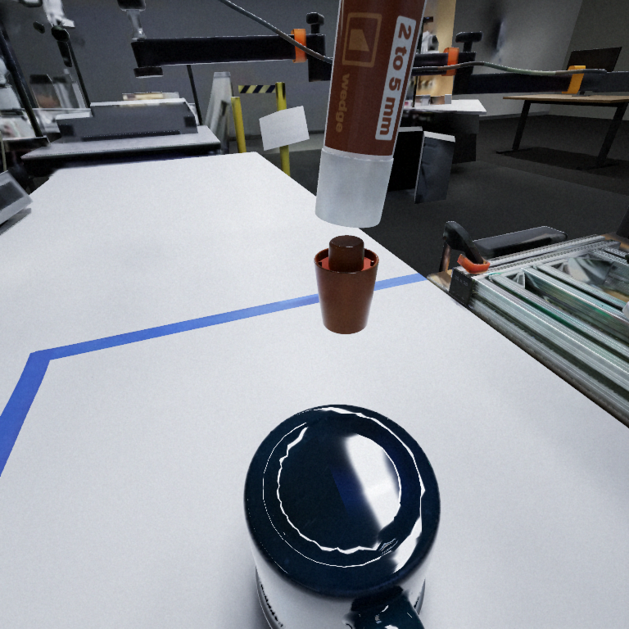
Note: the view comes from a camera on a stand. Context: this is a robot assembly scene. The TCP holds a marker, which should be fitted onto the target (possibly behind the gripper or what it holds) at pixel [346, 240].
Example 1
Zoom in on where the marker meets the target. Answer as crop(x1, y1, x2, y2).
crop(210, 90, 430, 310)
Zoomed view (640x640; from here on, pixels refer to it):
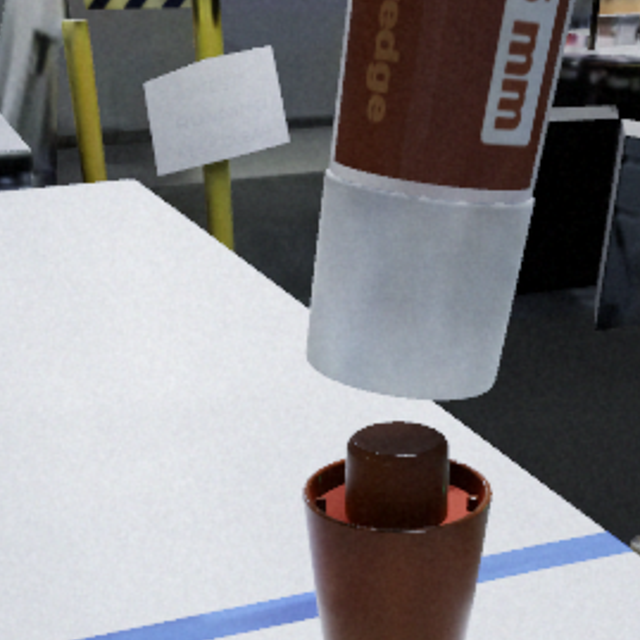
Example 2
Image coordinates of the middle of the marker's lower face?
[399, 368]
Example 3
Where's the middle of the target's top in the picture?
[397, 437]
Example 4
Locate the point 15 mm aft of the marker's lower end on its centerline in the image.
[428, 194]
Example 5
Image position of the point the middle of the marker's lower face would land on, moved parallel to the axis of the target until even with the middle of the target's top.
[398, 439]
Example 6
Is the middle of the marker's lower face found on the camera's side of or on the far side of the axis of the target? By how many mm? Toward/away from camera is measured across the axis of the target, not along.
0.5 mm to the camera's side
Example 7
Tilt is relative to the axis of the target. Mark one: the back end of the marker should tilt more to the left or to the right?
left
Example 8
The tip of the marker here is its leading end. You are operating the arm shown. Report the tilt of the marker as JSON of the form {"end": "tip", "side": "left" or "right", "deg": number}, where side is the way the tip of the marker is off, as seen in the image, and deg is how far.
{"end": "tip", "side": "left", "deg": 8}
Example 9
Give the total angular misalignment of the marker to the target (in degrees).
8
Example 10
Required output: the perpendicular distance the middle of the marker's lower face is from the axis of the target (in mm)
0.5
